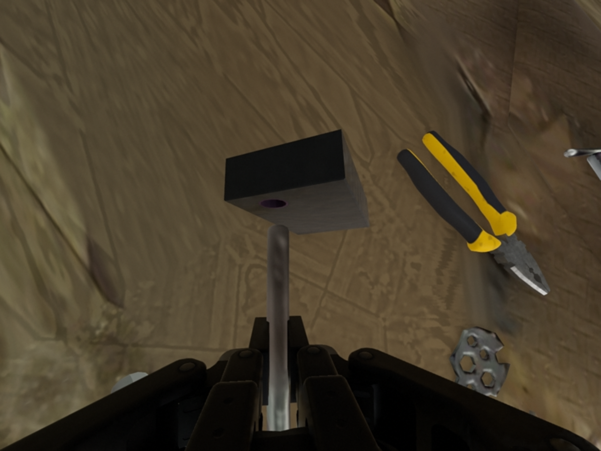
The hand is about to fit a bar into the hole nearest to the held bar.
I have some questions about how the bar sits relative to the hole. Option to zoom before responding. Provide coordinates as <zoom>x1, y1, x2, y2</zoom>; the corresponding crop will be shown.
<zoom>210, 170, 340, 300</zoom>
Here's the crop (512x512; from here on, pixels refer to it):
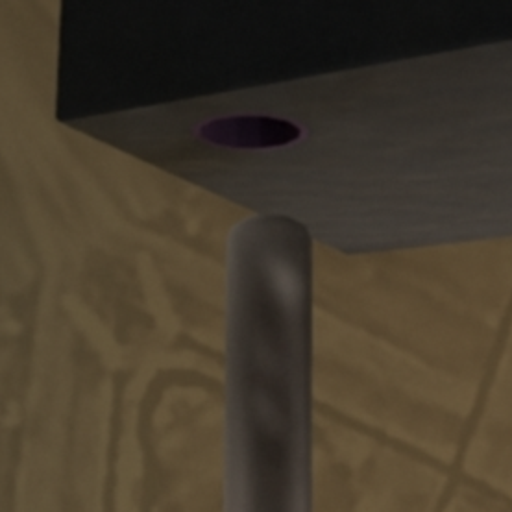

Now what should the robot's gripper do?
Swing the bar's rear end 7.0° nearer to the camera, pivoting on its leading end. Move the bar 2 mm to the left and 3 mm nearer to the camera. Then push it straight in.
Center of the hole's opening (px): (250, 132)
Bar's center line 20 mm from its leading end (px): (269, 356)
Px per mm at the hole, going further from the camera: 2.3
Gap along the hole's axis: 11 mm
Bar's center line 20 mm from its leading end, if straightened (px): (270, 356)
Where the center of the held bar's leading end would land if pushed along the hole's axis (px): (267, 138)
